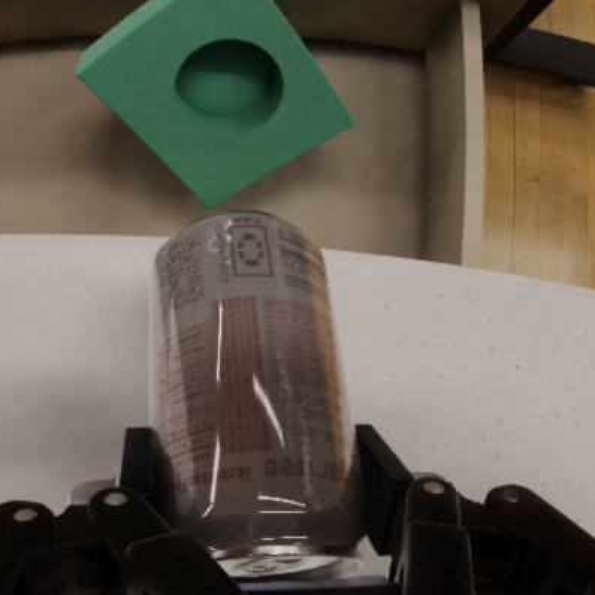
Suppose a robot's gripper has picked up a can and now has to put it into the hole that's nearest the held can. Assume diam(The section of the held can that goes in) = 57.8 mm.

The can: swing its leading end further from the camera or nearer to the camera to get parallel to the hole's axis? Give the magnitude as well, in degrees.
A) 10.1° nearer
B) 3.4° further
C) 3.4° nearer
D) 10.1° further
D

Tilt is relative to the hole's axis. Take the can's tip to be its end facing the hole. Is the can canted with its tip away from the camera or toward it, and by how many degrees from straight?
Tip toward the camera, 10.1°

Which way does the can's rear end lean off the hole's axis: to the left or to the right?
Left

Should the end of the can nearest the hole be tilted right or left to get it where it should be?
left

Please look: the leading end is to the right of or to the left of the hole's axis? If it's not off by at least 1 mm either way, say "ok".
Left

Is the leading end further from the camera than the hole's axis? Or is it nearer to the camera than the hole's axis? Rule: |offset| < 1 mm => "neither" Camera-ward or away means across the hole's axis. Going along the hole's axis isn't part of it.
Nearer

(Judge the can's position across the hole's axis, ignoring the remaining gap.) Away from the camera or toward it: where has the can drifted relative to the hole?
Toward it
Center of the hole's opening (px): (229, 89)
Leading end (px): (236, 256)
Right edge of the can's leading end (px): (305, 246)
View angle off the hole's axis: 23.6°
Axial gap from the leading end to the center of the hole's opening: 152.0 mm
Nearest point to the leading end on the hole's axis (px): (279, 262)
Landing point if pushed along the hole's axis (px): (201, 84)
